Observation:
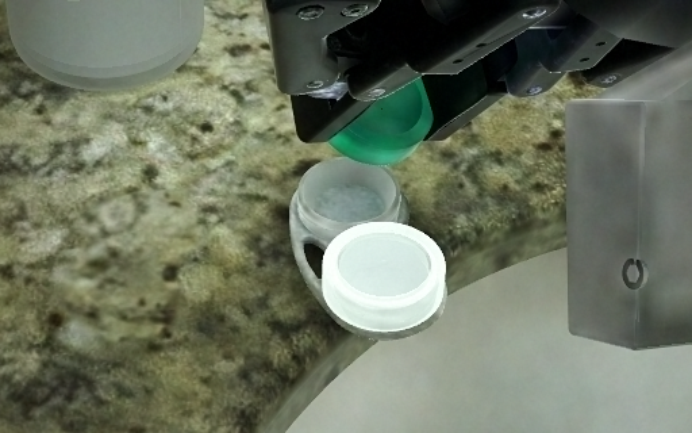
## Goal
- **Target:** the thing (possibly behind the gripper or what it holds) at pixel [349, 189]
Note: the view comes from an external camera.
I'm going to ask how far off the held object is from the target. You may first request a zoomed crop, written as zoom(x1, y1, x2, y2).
zoom(250, 0, 540, 290)
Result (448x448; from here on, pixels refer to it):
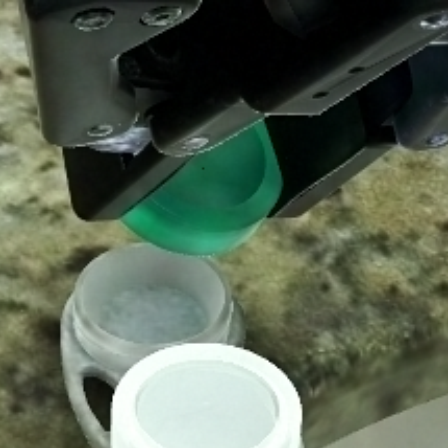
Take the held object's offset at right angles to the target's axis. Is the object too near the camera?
No
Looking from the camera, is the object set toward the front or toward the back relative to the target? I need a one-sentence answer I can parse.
It is set toward the back.
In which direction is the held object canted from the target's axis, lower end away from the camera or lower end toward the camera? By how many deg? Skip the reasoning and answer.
away, 15°
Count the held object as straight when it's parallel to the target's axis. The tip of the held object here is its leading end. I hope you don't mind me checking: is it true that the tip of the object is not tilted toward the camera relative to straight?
Yes
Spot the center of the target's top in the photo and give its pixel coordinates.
(152, 293)
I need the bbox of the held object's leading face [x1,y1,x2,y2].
[91, 98, 264, 257]
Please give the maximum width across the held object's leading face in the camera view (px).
186 px
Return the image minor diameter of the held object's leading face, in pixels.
142 px
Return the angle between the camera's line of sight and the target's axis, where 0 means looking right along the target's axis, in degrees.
47°
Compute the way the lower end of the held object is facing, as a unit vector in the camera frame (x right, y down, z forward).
[-0.37, 0.48, 0.80]
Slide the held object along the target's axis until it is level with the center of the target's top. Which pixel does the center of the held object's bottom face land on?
(175, 284)
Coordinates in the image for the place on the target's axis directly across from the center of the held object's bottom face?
(155, 185)
